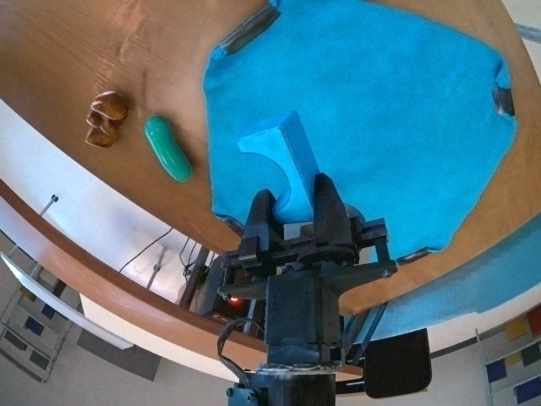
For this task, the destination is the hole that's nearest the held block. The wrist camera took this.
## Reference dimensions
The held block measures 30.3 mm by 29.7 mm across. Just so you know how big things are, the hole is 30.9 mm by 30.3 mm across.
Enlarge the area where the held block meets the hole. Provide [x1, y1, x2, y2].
[190, 70, 440, 320]
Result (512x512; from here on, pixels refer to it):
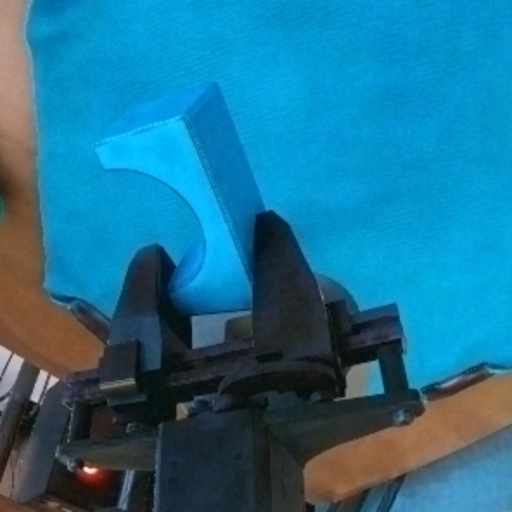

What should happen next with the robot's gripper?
Tilt the held block's back end 5° left and 6° to the near side, pivoting on its leading end. Twist it 9° counterclockwise, as seen from its back end. Shift the held block 2.1 mm to the far side. Then guide it straight in.

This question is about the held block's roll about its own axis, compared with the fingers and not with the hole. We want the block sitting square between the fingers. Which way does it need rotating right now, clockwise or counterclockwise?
It needs rotating counterclockwise, by 11°.

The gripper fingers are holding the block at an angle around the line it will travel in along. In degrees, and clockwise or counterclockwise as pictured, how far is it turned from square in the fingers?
11 degrees, clockwise

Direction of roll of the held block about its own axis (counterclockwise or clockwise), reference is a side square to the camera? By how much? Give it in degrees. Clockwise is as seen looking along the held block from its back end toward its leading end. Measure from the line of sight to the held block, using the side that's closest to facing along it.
Clockwise, 27°

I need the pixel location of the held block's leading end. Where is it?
x=230, y=284

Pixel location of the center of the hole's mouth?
x=261, y=341

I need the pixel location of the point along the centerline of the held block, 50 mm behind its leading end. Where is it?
x=170, y=144

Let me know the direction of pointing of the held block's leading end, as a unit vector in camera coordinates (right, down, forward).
[0.39, 0.79, 0.47]

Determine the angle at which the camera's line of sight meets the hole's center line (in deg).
45°

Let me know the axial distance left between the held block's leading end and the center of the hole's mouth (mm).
31.5 mm

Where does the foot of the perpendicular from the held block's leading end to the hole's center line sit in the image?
x=228, y=280

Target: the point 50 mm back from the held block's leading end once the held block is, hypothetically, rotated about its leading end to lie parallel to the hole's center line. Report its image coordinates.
x=159, y=156

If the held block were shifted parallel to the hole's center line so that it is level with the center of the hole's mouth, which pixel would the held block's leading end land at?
x=262, y=345
